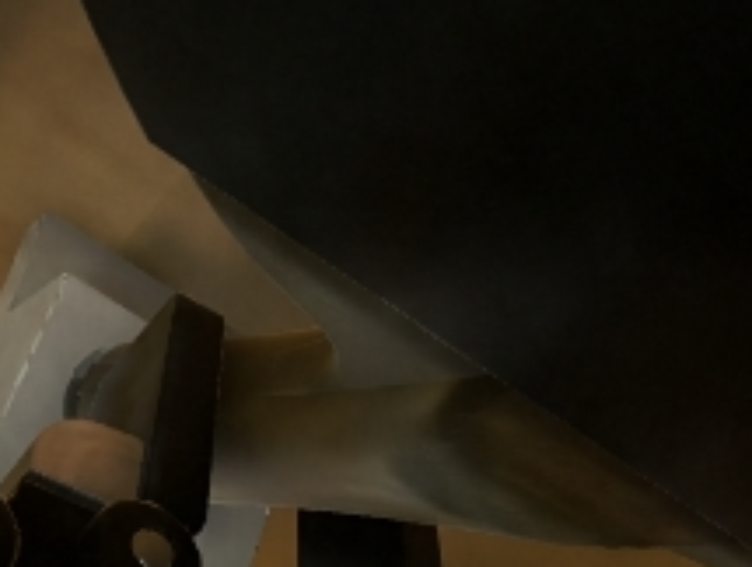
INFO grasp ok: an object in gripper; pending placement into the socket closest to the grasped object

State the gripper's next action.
Tilt the object's tail end 7.9° up in the image and 11.4° away from the camera, pivoting on its leading end. Then slide it straight in.

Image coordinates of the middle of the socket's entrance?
(154, 428)

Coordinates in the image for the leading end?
(168, 423)

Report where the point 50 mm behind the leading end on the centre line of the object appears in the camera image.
(326, 424)

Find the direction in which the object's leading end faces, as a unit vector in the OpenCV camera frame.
[-0.49, -0.01, 0.87]

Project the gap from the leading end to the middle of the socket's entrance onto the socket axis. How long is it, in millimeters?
4.5 mm

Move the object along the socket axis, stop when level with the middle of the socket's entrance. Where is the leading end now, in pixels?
(155, 428)

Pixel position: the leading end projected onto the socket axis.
(168, 423)
